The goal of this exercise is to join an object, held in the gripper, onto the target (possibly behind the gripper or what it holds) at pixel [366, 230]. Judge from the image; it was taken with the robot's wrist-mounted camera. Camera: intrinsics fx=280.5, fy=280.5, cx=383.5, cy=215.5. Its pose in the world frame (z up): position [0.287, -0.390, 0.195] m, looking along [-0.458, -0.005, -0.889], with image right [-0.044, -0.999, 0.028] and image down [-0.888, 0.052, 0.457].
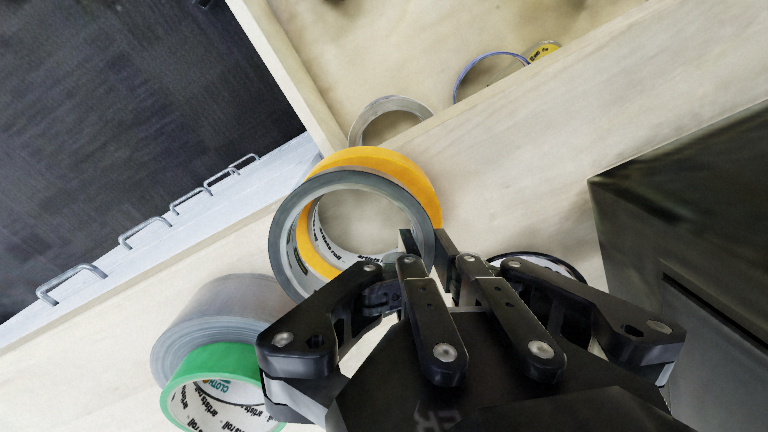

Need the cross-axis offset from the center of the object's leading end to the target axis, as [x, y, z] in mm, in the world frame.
[-2.7, -7.0, 0.0]

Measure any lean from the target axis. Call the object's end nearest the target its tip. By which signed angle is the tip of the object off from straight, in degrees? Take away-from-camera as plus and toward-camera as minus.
+10°

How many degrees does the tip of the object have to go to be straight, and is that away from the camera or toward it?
10°, toward the camera

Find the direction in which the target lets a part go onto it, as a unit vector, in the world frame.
[0.00, 0.00, -1.00]

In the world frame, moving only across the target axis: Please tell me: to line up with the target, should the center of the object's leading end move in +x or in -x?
-x

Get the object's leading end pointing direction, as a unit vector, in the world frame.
[-0.17, 0.04, -0.98]

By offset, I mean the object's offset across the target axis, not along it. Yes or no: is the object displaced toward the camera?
Yes

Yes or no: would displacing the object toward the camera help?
No

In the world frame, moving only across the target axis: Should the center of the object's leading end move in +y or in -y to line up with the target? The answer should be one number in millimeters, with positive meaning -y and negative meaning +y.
7.0

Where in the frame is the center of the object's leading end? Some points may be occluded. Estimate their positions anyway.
(354, 238)

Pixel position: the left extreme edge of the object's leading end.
(280, 232)

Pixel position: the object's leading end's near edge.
(360, 164)

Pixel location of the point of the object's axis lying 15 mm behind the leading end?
(353, 247)

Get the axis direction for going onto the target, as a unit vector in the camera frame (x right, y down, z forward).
[-0.03, -0.46, 0.89]

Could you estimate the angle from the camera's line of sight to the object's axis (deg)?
22°

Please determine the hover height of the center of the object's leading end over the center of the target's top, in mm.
14.2 mm

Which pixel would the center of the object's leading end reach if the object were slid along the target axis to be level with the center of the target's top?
(356, 227)

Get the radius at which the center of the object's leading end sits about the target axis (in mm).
7.5 mm
